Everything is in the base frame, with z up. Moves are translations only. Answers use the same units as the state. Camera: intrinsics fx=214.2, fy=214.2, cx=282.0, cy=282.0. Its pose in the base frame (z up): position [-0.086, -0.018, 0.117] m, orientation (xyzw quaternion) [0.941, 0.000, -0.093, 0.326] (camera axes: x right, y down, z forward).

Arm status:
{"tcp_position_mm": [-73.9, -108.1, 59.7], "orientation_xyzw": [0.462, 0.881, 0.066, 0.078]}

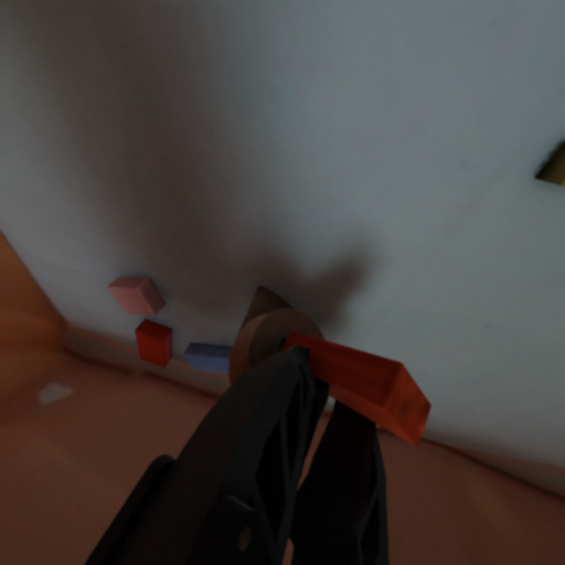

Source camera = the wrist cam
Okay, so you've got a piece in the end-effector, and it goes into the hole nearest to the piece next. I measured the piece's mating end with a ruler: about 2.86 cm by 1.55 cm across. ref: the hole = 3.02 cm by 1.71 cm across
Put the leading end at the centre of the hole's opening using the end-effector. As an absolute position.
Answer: [-75.3, -112.5, 60.7]

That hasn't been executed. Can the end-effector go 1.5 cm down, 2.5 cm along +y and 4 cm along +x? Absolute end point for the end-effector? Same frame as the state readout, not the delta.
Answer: [-33.9, -83.1, 44.7]
